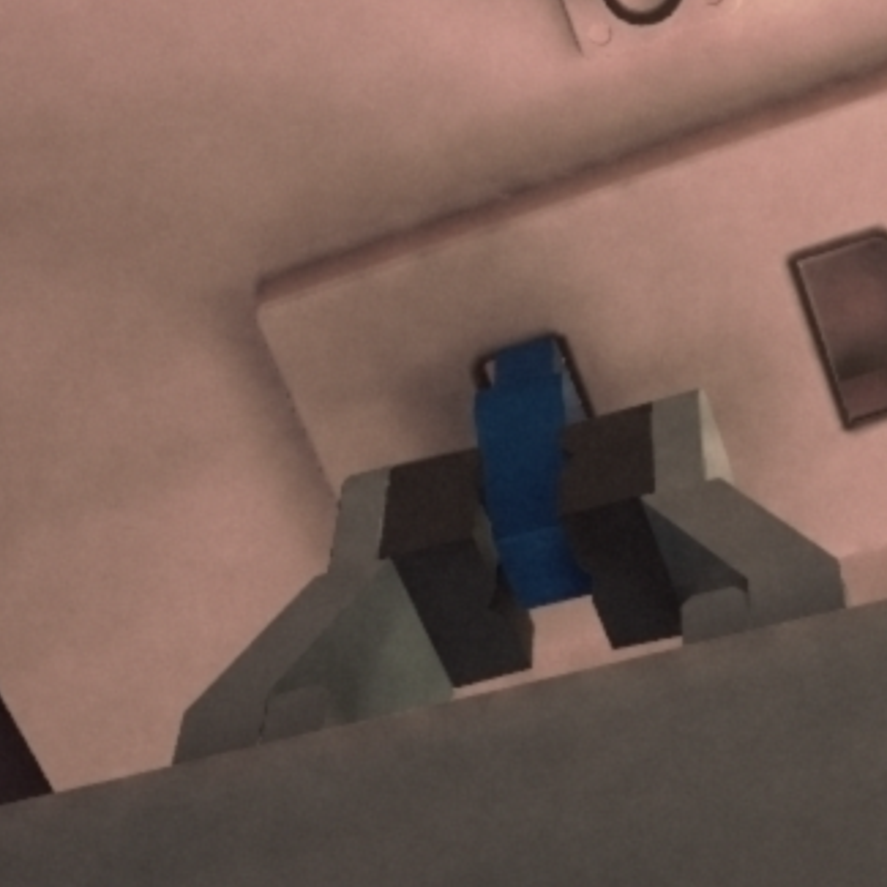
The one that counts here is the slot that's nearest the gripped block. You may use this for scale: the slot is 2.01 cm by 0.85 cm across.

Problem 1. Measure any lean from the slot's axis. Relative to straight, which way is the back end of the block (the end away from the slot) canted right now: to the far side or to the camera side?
Far side
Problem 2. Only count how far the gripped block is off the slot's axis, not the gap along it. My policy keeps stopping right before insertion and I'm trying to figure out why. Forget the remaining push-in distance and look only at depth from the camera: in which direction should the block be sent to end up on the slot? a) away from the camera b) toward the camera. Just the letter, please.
a
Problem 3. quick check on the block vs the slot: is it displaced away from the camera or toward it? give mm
toward the camera, 4 mm
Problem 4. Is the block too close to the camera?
Yes.
